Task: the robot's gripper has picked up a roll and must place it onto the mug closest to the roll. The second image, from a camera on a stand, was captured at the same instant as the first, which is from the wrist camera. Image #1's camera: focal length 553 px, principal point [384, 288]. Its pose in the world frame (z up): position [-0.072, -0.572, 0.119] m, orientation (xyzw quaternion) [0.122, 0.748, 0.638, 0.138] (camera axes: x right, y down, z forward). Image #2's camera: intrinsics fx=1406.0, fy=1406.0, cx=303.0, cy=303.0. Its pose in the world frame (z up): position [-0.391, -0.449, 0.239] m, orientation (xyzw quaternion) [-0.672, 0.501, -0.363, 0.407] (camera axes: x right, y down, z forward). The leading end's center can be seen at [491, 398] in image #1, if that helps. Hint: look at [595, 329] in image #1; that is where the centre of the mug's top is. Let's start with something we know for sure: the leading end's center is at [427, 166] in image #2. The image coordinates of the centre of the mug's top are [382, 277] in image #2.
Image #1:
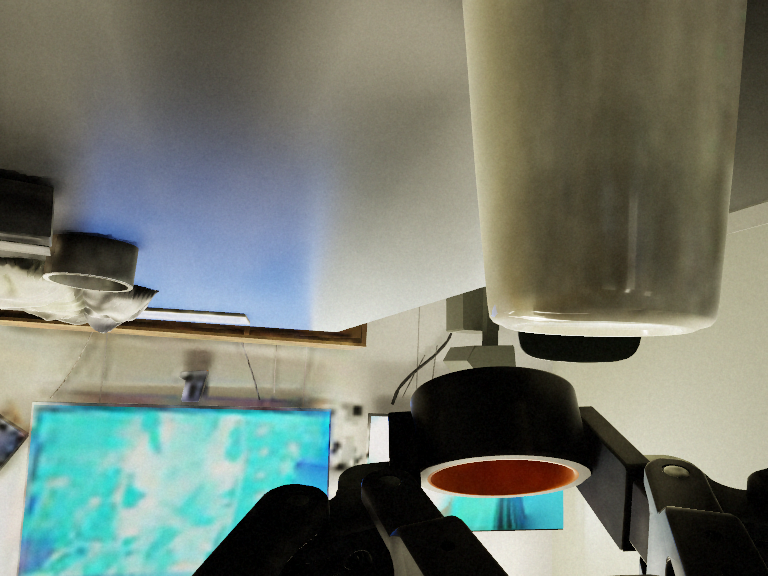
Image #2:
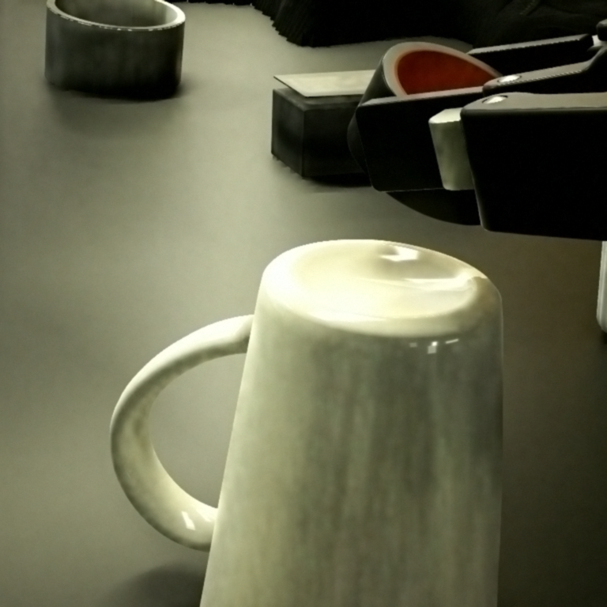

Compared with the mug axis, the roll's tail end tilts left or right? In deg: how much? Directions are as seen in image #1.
right, 8°
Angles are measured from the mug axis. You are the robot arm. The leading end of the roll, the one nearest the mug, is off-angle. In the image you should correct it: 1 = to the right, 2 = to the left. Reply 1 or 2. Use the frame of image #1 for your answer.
1
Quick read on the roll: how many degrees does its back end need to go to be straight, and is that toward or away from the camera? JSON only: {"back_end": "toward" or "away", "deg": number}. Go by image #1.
{"back_end": "away", "deg": 23}
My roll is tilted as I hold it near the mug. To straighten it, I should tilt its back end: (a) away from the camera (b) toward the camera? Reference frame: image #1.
a
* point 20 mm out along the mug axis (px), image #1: [595, 401]
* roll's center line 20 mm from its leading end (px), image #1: [497, 468]
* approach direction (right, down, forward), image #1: [0.05, -0.99, 0.15]
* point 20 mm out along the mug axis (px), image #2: [391, 201]
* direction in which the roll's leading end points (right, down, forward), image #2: [-0.39, 0.70, 0.60]
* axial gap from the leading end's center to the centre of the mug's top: 21 mm
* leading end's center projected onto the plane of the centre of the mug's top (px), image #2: [418, 241]
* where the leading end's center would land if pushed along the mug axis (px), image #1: [492, 326]
